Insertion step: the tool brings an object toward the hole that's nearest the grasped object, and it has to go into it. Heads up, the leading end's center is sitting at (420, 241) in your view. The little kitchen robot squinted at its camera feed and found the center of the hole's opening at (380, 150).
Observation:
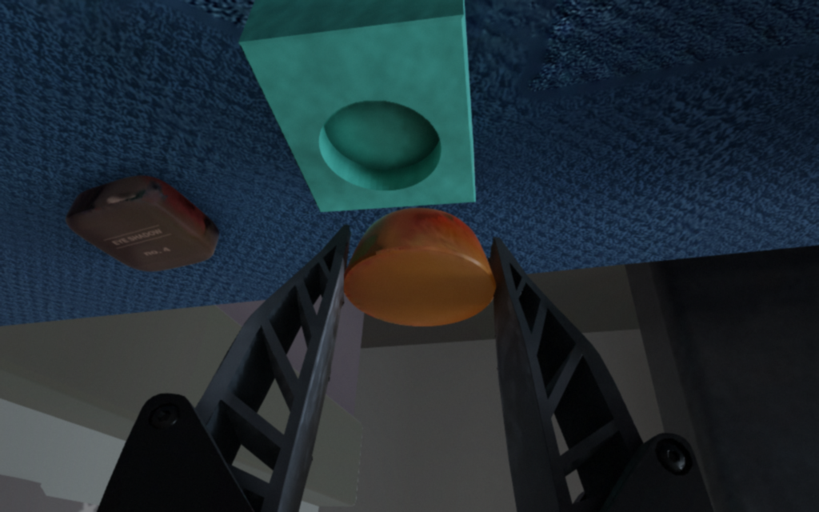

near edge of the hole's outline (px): (381, 100)
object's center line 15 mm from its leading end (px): (418, 287)
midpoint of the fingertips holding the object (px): (419, 249)
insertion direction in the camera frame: [0.04, -0.83, 0.55]
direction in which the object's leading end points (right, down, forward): [0.04, -0.82, 0.57]
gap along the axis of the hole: 33.4 mm
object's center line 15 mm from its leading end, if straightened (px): (418, 287)
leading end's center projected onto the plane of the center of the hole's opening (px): (423, 155)
